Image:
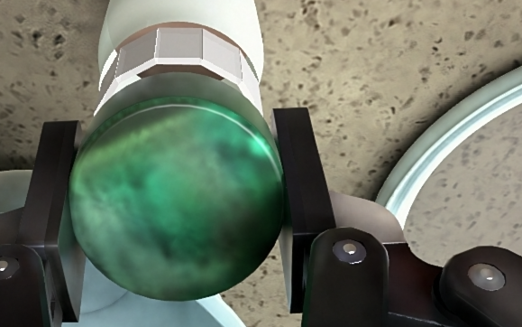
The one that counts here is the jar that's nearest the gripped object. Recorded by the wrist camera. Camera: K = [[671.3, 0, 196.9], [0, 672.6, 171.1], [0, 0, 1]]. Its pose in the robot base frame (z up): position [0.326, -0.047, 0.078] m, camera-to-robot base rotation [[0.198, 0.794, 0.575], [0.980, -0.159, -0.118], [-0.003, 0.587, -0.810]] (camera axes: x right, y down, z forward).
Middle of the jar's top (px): (178,133)
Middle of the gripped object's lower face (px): (178,171)
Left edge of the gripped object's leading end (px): (77,166)
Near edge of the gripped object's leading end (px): (183,71)
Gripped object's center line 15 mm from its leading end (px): (177,201)
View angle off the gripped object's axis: 22°
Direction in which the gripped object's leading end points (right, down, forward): [-0.01, -0.38, 0.93]
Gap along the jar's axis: 7.1 mm
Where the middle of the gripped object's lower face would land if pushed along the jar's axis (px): (179,151)
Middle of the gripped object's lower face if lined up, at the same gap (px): (178,152)
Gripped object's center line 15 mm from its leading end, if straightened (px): (176,217)

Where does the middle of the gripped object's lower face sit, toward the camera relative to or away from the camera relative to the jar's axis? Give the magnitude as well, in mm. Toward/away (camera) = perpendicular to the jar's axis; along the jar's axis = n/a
Away, 4.7 mm

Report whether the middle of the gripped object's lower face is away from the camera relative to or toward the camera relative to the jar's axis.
Away

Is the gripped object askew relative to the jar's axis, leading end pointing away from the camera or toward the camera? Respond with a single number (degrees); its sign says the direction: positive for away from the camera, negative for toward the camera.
14

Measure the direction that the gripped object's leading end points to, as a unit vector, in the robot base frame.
[0.23, -0.06, -0.97]

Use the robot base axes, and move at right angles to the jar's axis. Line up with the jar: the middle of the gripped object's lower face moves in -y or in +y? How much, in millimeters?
+y, 0.9 mm

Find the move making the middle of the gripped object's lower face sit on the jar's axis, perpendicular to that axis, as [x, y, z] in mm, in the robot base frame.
[-4.6, 0.9, 0.0]
